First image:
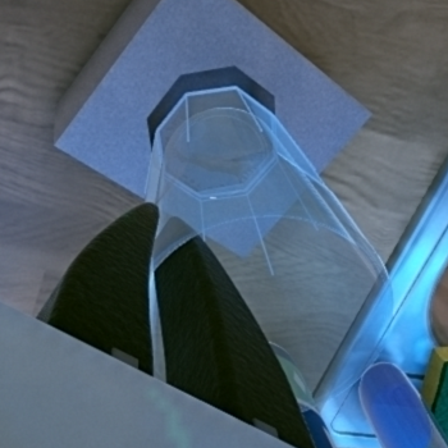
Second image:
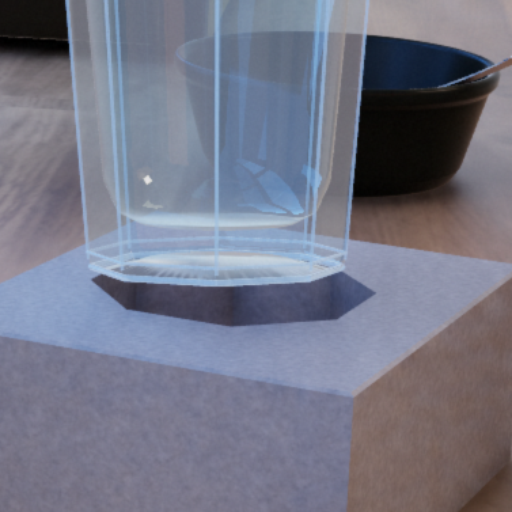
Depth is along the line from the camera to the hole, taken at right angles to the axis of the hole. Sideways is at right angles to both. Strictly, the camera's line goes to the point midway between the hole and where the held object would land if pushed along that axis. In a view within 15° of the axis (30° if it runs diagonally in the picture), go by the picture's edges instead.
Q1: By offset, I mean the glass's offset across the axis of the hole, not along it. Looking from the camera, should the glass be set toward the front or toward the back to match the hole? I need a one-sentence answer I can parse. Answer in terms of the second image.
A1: It should be set toward the back.
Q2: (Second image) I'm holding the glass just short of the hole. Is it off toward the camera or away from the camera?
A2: It's off toward the camera.
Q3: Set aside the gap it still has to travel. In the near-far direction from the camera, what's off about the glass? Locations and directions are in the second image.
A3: It's too near the camera.
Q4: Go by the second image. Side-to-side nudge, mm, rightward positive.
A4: 4.2 mm
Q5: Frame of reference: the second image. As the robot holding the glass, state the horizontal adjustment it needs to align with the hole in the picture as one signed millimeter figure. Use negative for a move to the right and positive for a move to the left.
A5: -4.2 mm
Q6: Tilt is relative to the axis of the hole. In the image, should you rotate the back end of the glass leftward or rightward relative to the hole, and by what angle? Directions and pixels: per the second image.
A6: Rightward, 2°
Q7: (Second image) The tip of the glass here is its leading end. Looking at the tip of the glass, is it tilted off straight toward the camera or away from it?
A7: Toward
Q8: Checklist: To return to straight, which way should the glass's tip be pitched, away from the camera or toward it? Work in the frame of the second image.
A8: The tip should be pitched 7° away from the camera.
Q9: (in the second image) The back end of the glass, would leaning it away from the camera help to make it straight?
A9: No
